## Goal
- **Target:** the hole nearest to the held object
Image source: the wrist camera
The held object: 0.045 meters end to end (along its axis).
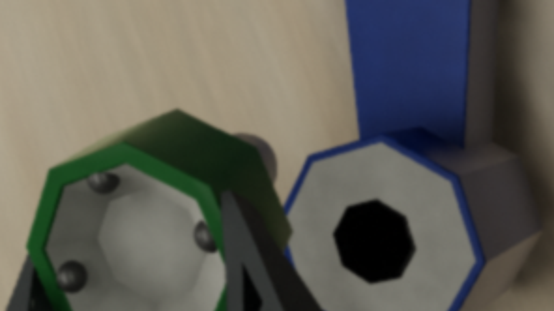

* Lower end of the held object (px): [249, 161]
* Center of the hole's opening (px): [373, 241]
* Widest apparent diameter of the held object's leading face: 63 px
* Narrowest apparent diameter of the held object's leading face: 56 px
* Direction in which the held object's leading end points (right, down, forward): [0.46, -0.24, 0.85]

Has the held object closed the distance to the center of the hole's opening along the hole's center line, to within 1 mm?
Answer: No
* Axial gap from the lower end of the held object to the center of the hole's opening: 21 mm
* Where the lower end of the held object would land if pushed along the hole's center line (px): [305, 151]

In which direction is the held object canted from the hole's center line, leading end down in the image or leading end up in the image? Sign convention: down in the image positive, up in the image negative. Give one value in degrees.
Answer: -14

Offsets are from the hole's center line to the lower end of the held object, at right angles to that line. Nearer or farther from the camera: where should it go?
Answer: nearer

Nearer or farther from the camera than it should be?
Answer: farther

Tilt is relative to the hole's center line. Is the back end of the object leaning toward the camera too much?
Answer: Yes
